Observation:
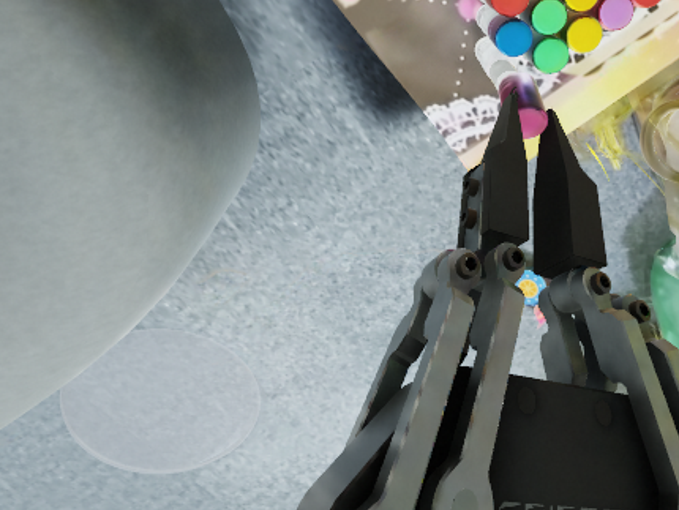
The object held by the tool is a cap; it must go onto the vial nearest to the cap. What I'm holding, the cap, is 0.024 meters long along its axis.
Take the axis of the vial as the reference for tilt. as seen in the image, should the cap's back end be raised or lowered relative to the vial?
it should be raised.
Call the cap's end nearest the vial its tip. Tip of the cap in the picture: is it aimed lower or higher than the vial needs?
higher
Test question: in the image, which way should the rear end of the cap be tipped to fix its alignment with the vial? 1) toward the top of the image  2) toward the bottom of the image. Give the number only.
1
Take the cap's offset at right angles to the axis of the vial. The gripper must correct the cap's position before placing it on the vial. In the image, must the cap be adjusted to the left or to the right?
To the left
